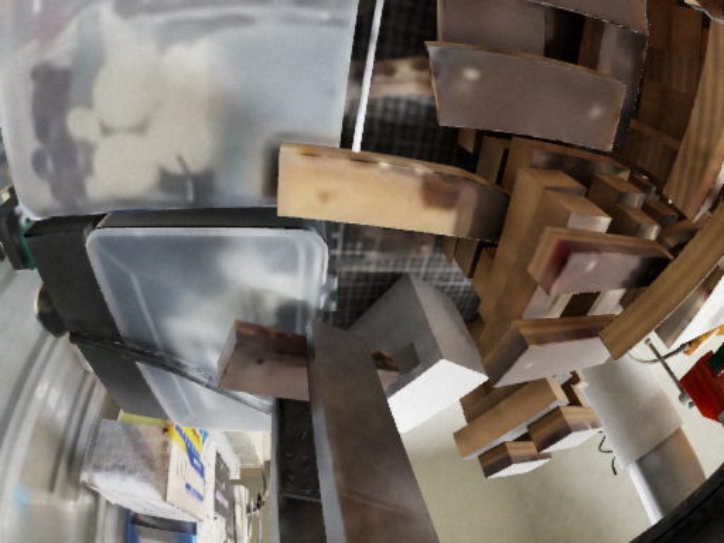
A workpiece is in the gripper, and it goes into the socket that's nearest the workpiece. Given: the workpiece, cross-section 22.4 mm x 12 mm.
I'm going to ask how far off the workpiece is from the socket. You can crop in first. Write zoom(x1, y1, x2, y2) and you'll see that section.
zoom(160, 210, 480, 530)
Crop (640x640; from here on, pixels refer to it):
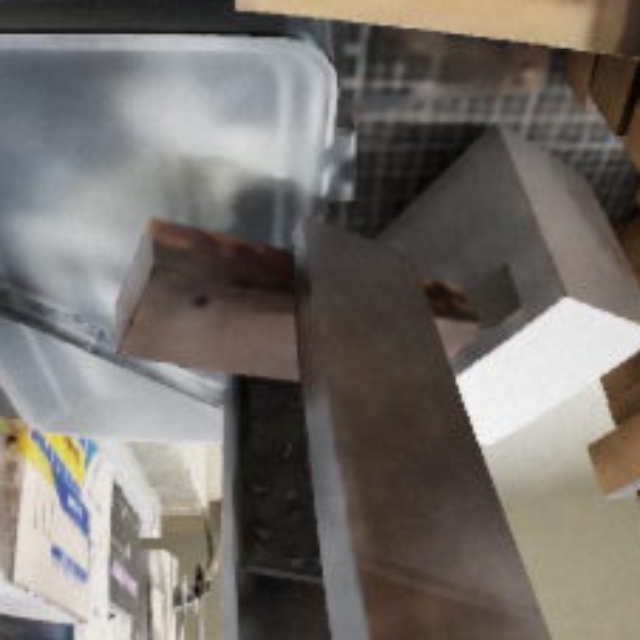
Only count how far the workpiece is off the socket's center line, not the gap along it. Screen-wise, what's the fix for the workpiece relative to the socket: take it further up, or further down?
Take it further up on the screen.
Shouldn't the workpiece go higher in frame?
Yes
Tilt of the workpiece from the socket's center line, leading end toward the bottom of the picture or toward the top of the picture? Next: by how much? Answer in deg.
8° up
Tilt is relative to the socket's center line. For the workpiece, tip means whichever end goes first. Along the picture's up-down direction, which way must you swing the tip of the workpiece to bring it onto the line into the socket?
Downward
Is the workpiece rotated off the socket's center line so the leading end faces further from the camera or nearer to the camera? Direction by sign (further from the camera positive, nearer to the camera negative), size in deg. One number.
1
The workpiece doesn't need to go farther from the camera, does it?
Yes, it does.
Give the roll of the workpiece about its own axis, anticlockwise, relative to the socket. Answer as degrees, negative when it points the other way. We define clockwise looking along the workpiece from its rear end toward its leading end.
11
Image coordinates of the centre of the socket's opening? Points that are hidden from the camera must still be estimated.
[478, 311]
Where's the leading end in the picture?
[441, 339]
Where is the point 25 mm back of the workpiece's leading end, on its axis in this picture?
[343, 326]
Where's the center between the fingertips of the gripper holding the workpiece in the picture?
[316, 303]
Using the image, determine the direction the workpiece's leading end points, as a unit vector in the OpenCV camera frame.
[0.79, 0.29, 0.54]
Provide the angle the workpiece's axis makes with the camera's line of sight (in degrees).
50
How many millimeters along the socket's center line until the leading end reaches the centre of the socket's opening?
13.7 mm
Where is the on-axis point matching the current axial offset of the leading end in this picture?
[436, 296]
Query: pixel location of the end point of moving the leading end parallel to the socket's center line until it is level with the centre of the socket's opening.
[485, 352]
